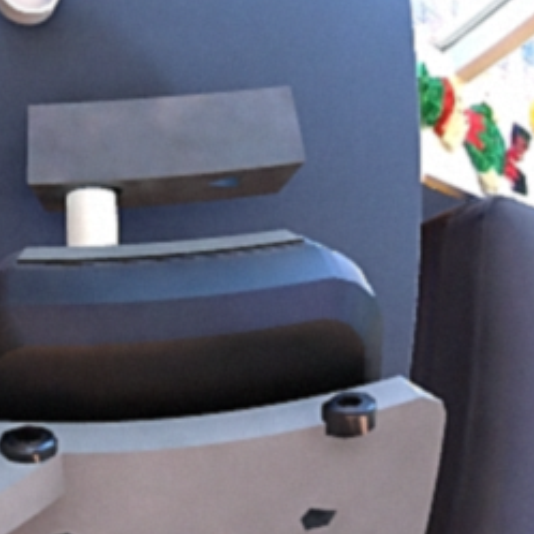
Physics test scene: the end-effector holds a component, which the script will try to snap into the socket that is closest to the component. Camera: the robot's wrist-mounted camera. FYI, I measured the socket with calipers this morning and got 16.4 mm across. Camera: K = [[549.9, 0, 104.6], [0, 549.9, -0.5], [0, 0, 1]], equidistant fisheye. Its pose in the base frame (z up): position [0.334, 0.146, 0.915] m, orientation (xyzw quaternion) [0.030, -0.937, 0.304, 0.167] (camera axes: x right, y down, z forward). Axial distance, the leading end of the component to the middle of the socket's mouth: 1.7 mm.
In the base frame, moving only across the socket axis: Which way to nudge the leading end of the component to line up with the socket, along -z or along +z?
-z
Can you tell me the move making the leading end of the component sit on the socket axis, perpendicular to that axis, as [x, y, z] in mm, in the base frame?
[-3.7, 0.0, -4.1]
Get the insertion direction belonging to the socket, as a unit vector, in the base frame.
[0.00, -1.00, 0.00]
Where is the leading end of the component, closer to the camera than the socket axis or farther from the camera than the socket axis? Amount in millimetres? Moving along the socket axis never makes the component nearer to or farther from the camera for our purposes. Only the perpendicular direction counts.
Hard to tell from this view: somewhere between 13.0 mm closer and 1.0 mm closer. A closer look or another angle would help.
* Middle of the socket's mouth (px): [97, 192]
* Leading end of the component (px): [90, 193]
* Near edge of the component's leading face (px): [90, 187]
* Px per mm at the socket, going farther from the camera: 0.8
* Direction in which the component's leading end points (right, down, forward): [-0.04, -0.82, 0.58]
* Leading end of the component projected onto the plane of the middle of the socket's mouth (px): [90, 188]
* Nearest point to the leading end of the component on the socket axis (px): [97, 197]
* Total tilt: 0 degrees
